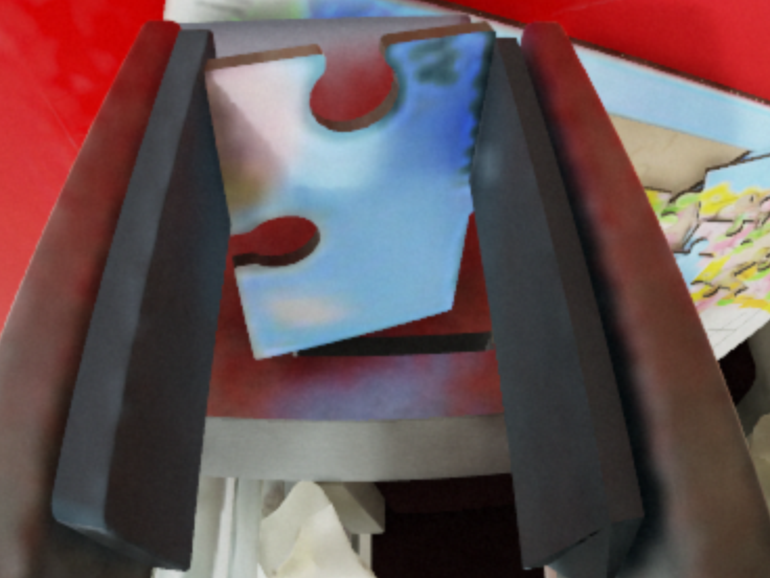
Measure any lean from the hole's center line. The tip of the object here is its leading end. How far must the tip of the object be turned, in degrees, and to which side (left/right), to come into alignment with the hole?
3 degrees, right
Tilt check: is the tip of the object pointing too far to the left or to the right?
left
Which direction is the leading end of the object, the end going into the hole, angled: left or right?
left
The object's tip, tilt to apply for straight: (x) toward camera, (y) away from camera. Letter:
y
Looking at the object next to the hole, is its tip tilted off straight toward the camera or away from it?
Its tip is tilted off toward the camera.
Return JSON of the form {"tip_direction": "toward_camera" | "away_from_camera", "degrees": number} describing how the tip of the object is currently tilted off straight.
{"tip_direction": "toward_camera", "degrees": 4}
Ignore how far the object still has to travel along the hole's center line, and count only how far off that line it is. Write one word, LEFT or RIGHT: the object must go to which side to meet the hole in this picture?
RIGHT
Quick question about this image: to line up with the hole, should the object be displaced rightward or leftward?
It should be displaced rightward.
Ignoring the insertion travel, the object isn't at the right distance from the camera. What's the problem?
It's too close to the camera.
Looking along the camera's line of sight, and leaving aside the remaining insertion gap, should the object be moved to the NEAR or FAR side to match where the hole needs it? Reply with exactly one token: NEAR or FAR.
FAR
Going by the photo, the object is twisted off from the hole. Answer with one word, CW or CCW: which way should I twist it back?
CW
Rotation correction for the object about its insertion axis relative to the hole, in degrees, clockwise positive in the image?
+16
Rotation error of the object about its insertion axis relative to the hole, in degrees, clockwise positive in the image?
-16
